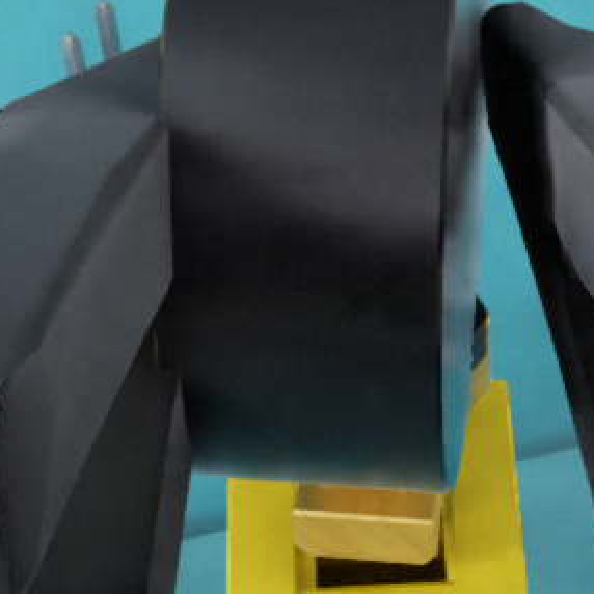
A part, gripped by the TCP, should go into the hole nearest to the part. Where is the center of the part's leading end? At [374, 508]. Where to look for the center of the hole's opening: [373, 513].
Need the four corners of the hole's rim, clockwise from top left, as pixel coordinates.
[298, 452], [442, 444], [451, 578], [300, 587]
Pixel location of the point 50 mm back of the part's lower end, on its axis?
[346, 126]
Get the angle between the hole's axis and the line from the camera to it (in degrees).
30°
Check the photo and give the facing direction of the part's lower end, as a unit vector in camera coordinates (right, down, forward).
[0.05, 0.76, 0.65]
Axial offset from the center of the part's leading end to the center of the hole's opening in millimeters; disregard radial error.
4.2 mm
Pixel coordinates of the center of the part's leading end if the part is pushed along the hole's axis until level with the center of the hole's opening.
[376, 533]
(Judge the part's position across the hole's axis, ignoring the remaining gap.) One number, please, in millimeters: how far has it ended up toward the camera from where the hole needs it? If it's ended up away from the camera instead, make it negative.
+1.9 mm
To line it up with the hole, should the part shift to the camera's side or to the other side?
the other side
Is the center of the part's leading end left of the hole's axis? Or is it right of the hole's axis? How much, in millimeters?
Right, 0.1 mm
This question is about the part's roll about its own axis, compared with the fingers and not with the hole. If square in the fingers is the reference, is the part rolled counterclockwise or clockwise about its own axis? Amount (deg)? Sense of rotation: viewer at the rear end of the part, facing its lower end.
Clockwise, 8°
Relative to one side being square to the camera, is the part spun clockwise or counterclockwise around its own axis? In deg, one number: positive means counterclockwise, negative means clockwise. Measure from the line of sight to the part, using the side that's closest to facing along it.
-10
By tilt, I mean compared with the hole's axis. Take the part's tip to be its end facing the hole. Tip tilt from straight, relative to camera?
2° toward the camera.
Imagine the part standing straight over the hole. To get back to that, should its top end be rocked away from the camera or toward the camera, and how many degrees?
Toward the camera, 2 degrees.
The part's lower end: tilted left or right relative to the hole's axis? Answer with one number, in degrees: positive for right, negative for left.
-1
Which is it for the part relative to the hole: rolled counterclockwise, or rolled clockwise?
Clockwise
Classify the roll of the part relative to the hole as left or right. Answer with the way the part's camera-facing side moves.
Left
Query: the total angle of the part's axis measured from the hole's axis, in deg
2°
